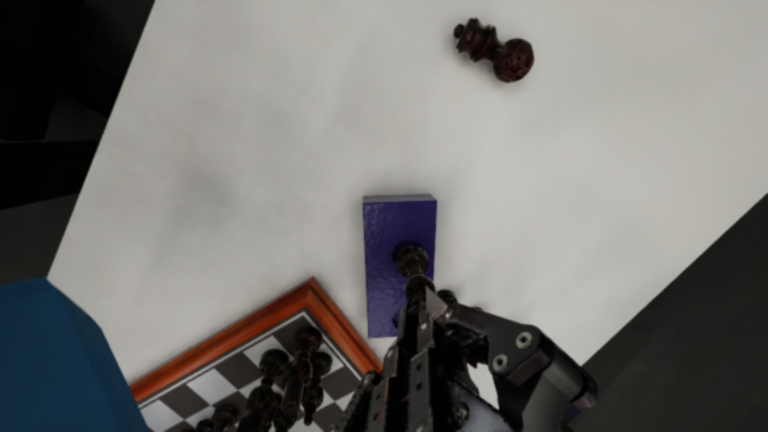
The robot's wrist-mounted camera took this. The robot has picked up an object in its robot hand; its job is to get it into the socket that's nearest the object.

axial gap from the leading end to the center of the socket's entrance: 8 mm

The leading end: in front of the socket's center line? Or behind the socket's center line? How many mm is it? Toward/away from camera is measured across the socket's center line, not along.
behind, 1 mm
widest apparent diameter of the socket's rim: 33 px
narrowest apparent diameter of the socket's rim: 29 px

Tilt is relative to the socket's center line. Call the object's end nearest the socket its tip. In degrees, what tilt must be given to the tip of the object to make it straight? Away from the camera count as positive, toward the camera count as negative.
+3°

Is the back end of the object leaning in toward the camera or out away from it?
away
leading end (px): [411, 259]
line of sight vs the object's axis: 32°
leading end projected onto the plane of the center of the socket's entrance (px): [409, 255]
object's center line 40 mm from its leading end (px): [417, 285]
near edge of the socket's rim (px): [402, 240]
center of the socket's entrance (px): [407, 254]

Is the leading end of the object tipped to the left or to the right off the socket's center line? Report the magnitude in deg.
right, 3°

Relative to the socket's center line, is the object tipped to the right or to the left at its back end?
left
